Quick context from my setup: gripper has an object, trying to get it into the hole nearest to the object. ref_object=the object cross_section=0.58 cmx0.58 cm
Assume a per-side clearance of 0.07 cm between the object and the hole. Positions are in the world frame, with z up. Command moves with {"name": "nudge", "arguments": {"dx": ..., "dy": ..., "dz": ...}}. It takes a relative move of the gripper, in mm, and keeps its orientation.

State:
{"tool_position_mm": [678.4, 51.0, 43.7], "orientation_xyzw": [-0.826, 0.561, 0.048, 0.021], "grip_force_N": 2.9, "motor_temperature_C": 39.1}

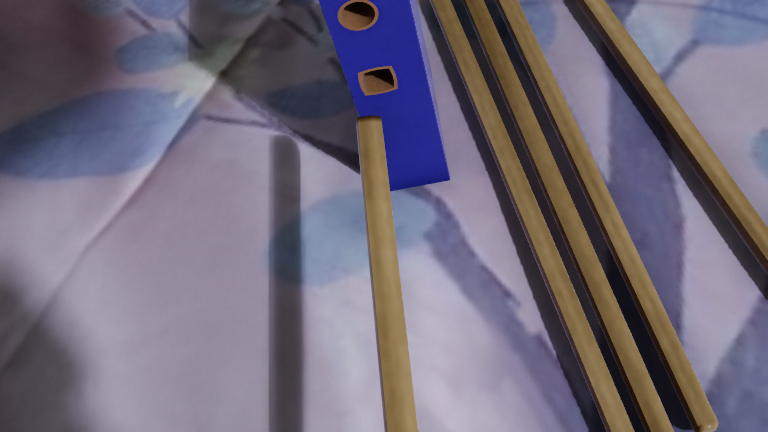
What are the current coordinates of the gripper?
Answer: [678.4, 51.0, 43.7]
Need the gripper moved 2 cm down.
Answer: {"name": "nudge", "arguments": {"dx": 0.0, "dy": 0.0, "dz": -20.0}}
